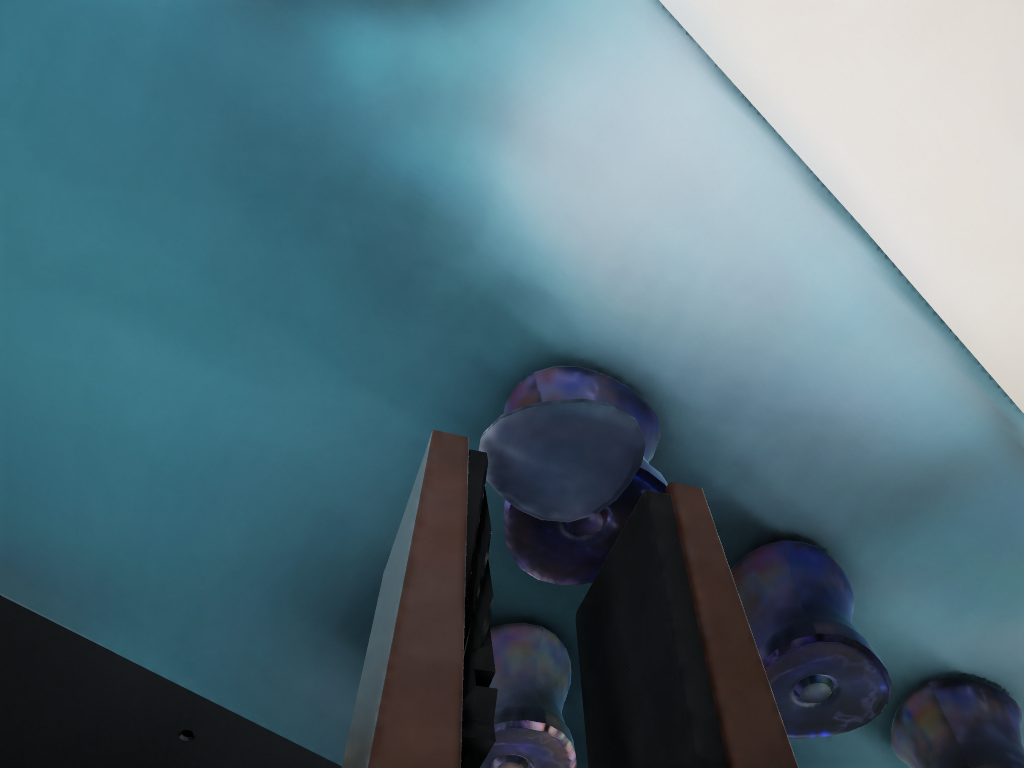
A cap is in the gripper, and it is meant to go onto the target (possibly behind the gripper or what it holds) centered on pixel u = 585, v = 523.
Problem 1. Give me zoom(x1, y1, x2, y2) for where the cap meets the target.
zoom(270, 170, 750, 650)
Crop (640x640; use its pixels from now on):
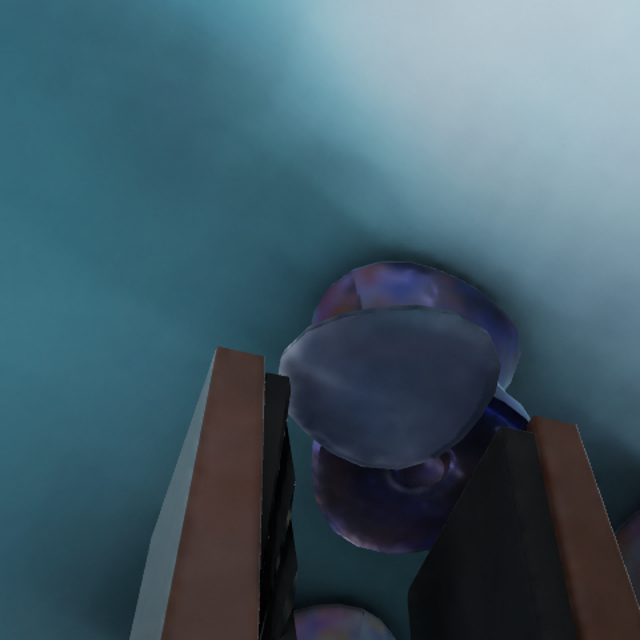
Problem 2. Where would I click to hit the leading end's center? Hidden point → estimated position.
(389, 382)
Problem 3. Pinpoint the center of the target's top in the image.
(420, 471)
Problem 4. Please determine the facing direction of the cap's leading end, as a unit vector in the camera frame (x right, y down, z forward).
[-0.03, -0.63, 0.78]
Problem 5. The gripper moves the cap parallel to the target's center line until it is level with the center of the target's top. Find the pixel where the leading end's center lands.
(387, 369)
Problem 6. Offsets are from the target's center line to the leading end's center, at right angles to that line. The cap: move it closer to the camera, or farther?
Farther
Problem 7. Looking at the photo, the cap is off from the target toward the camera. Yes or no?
Yes
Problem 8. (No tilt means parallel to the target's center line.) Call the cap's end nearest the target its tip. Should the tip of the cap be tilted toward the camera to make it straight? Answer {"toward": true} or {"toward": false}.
{"toward": false}
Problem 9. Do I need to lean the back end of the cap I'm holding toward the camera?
Yes.
